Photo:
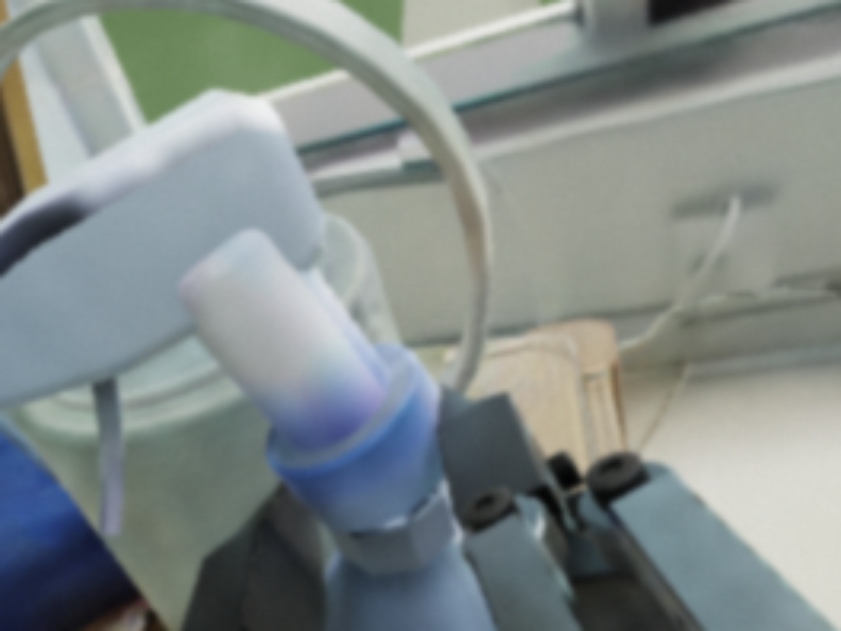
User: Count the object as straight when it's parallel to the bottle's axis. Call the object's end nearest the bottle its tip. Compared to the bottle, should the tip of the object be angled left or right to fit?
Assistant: Left.

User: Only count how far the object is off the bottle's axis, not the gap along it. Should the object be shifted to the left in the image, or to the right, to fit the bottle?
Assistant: It should be shifted to the left.

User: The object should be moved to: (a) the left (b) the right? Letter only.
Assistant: a

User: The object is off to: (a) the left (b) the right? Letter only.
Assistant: b

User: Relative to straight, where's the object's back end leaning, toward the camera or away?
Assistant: It's leaning away from the camera.

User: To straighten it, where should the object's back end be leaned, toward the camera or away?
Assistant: It should be leaned toward the camera.

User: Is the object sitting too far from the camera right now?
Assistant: No

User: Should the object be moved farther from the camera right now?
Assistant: Yes

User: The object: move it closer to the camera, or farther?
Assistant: Farther
